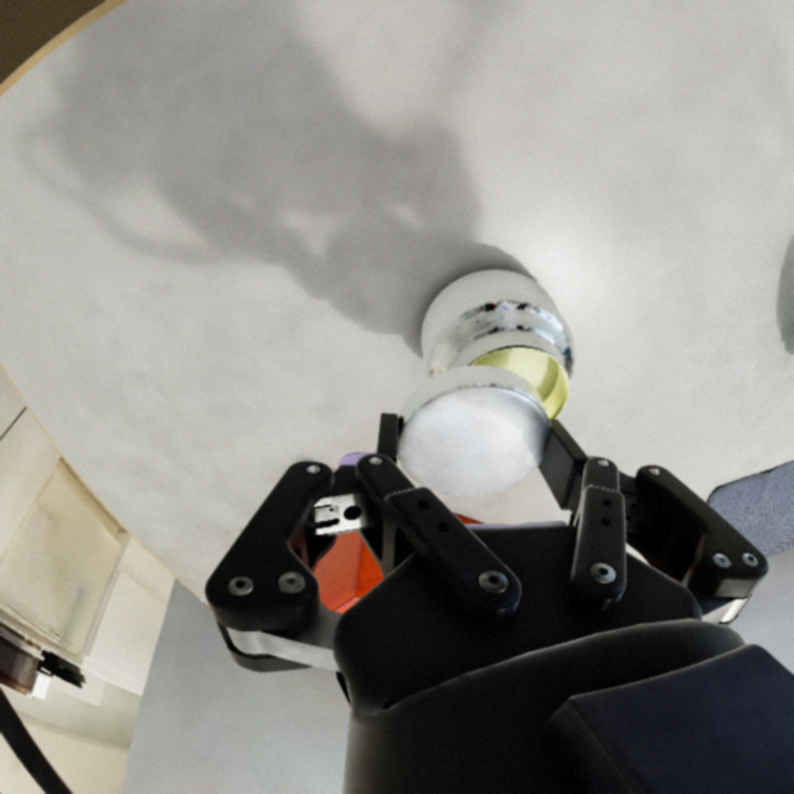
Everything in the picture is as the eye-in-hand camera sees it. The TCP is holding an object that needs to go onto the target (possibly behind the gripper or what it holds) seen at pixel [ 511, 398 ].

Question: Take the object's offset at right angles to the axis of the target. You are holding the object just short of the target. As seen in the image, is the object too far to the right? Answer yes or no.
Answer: No

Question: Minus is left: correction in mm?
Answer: 20 mm

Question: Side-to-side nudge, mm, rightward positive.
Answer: 20 mm
